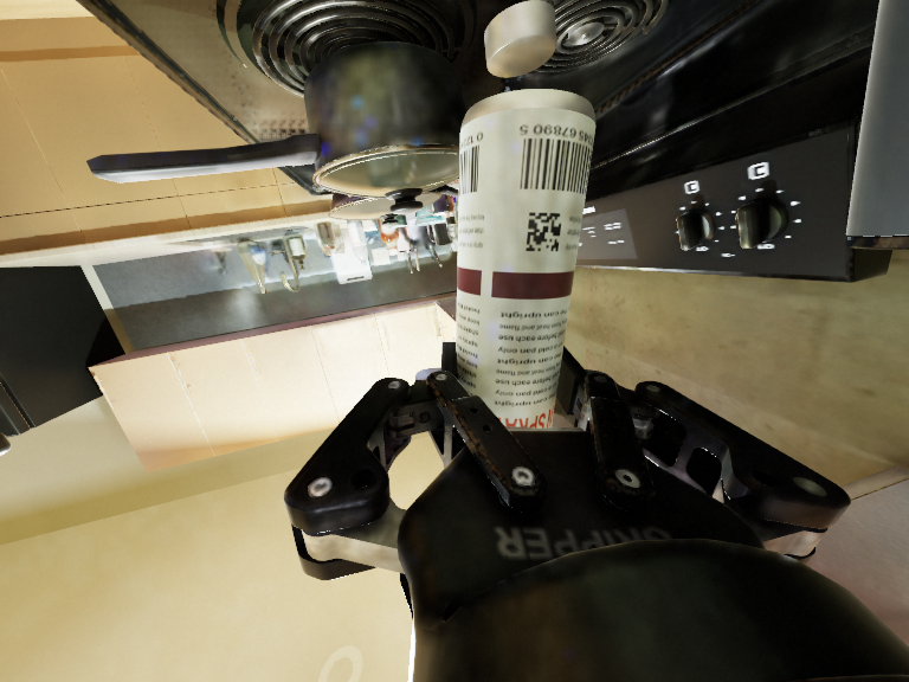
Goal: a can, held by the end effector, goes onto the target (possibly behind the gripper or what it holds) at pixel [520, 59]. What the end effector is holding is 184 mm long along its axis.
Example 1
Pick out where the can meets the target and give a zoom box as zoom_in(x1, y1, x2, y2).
zoom_in(340, 0, 710, 370)
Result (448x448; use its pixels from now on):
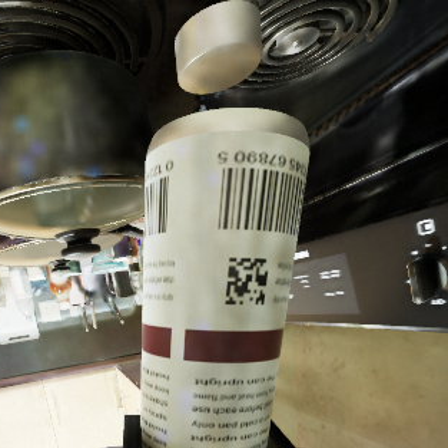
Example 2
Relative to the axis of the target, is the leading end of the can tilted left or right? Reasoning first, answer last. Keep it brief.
Leading end at (225, 141)
50 mm back along its center line: (212, 299)
If it were straight, that would be at (236, 298)
The difference has a component of 24.0 px left
At about 2.76 px/mm, that's 24.0 / 2.76 = 8.7 mm
Its tail end leans asin(8.7 / 50) = 10° that way, so its leading end points right
=> Right
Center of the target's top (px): (219, 72)
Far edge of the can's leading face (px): (227, 165)
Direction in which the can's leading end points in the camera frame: [0.02, -0.94, -0.33]
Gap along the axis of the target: 19.0 mm
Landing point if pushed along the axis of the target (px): (220, 71)
